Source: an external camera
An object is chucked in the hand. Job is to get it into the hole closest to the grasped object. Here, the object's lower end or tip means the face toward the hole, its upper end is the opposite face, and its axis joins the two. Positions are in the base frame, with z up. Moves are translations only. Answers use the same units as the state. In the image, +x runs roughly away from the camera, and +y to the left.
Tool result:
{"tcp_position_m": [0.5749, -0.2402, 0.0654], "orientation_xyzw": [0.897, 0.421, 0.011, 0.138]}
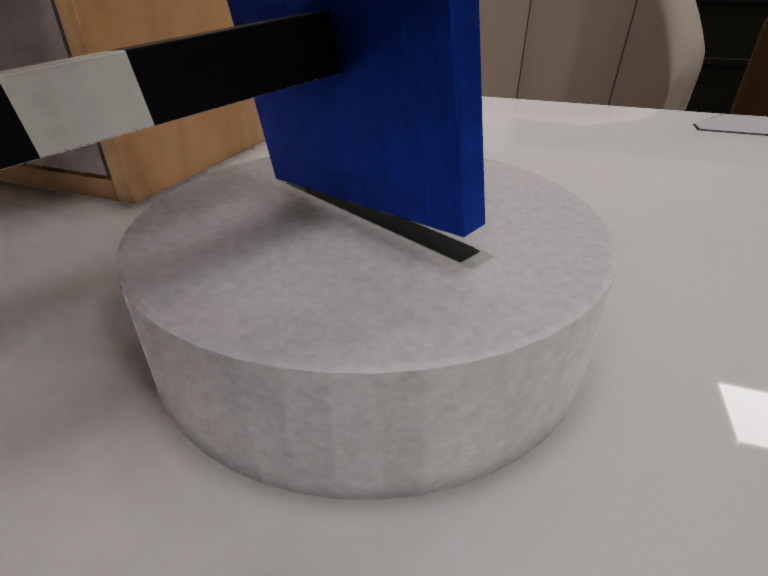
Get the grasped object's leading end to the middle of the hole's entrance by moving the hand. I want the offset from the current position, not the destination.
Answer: [0.0137, 0.0000, -0.0102]
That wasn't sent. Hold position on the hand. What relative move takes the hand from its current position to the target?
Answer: [0.0000, 0.0000, 0.0000]
